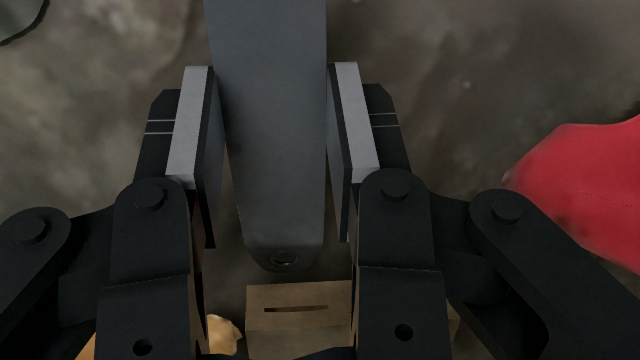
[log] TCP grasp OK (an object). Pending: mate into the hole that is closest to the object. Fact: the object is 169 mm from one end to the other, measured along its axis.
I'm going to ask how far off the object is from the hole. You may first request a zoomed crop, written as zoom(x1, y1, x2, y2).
zoom(60, 40, 380, 360)
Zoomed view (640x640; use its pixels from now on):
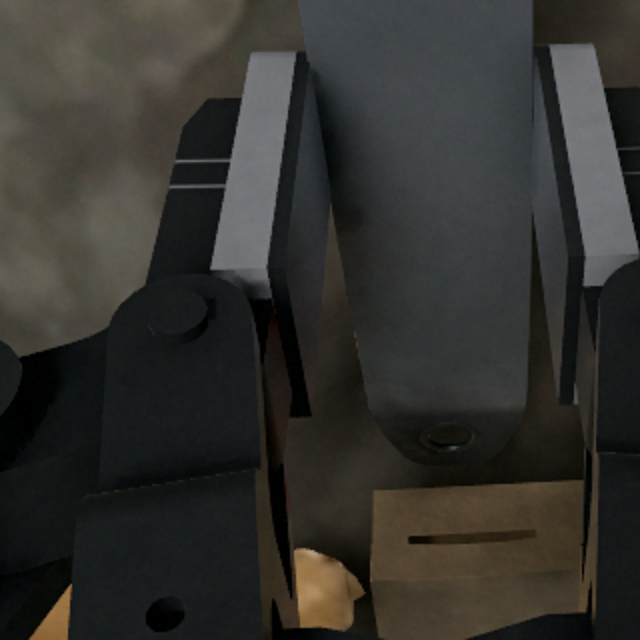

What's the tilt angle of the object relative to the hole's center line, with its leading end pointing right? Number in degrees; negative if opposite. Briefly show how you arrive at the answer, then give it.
Leading end at (453, 463)
50 mm back along its center line: (440, 306)
If it were straight, that would be at (443, 267)
The difference has a component of 3.8 px left
At about 6.81 px/mm, that's 3.8 / 6.81 = 0.6 mm
Its back end leans asin(0.6 / 50) = 1° that way, so its leading end points right
=> +1

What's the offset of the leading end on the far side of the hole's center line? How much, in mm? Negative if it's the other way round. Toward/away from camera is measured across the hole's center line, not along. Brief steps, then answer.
Leading end at (453, 463), hole at (472, 538)
Gap along the axis ≈ 5.3 mm
Pushed straight in, it lands at (453, 480)
Its miss has a component of 58.2 px to the far side
Scale that way ≈ 4.74 px/mm
Offset = 58.2 / 4.74 = 12.3 mm
=> +12.3

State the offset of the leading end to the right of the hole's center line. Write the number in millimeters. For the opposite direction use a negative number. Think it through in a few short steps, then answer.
Leading end at (453, 463), hole at (472, 538)
Gap along the axis ≈ 5.3 mm
Pushed straight in, it lands at (453, 480)
Its miss has a component of 16.5 px left
Scale that way ≈ 5.56 px/mm
Offset = 16.5 / 5.56 = 3.0 mm
=> -3.0

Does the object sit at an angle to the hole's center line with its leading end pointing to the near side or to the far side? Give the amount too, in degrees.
Far side, 9°

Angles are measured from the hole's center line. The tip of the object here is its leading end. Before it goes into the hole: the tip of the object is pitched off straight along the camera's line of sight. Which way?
Away from the lens

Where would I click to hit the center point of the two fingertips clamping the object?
(427, 146)

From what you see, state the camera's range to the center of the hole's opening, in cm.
20.7 cm

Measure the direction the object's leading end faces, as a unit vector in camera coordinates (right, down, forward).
[-0.01, 0.59, 0.81]

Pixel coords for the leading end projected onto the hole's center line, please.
(472, 521)
